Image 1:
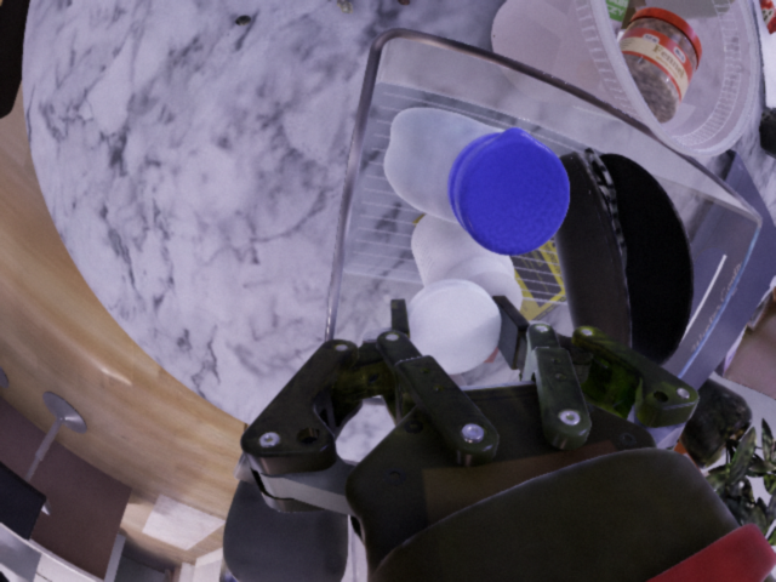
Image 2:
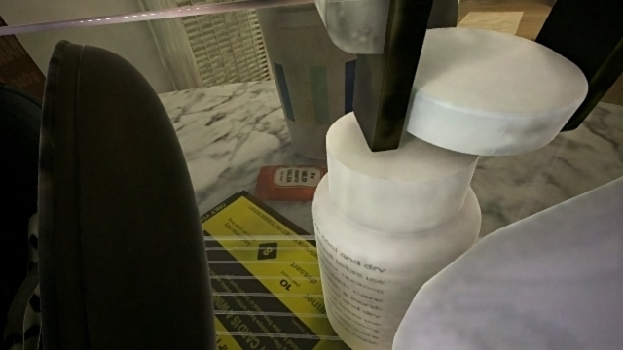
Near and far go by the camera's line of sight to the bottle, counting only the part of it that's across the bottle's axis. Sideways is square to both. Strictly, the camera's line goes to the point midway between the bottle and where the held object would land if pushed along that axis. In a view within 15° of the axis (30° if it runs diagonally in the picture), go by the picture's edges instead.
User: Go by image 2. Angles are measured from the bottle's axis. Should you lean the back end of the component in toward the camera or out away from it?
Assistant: away
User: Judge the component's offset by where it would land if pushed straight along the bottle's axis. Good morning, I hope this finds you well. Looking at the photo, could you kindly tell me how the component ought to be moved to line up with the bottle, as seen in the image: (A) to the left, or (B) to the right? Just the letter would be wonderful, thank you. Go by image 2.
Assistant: A
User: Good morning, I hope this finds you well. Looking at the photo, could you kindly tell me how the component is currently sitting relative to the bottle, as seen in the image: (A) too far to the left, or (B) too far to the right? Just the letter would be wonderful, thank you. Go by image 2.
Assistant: B
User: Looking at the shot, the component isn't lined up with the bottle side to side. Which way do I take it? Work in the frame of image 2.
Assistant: Left
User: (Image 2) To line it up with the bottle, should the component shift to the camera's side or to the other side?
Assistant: the camera's side
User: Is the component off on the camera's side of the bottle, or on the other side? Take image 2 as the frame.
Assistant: the other side
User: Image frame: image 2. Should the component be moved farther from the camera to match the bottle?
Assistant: No
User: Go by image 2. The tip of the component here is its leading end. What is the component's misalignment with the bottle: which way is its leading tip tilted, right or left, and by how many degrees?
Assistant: Left, 7 degrees
